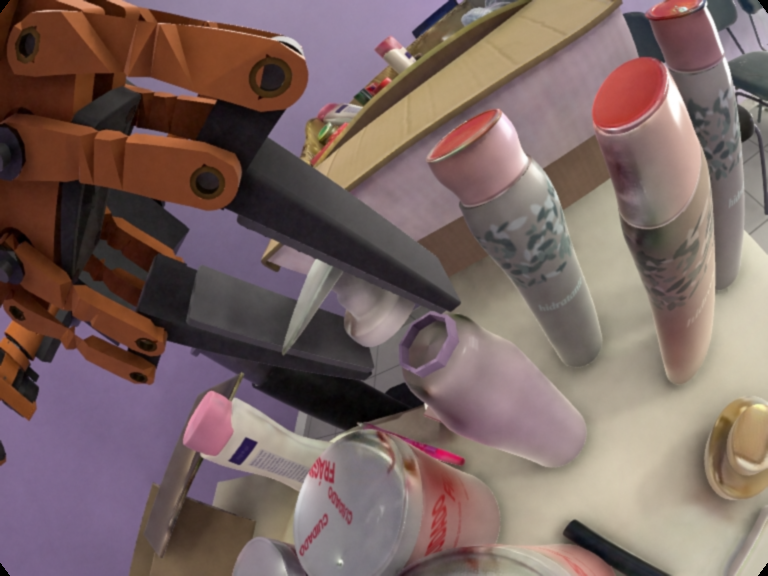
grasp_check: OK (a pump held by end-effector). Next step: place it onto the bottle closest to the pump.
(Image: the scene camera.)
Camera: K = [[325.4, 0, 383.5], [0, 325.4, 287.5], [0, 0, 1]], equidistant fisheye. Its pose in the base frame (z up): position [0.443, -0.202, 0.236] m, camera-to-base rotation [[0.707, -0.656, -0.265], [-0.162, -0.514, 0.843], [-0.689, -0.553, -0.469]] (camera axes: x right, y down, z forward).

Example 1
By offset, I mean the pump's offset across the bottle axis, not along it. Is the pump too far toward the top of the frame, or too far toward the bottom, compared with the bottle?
Too far toward the top

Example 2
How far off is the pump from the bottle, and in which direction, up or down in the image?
1.7 mm up
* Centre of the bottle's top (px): x=422, y=340
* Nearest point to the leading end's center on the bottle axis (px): x=384, y=311

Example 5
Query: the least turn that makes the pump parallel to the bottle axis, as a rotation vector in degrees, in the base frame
[0, 3, 0]
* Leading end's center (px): x=387, y=307

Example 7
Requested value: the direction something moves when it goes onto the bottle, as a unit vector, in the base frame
[0.00, 0.00, -1.00]
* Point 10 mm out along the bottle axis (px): x=405, y=327
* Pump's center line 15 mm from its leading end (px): x=353, y=284
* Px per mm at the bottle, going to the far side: 1.7

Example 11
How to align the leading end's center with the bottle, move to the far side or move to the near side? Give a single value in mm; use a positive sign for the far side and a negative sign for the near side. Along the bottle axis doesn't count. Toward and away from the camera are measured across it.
0.2
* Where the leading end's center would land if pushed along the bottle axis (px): x=425, y=336

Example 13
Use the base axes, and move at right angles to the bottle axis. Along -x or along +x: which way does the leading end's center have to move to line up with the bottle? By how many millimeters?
1.7 mm -x
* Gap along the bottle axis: 21.2 mm

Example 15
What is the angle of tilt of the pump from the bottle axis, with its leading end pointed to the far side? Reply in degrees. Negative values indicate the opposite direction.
-1.5
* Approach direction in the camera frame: [0.69, 0.55, 0.47]
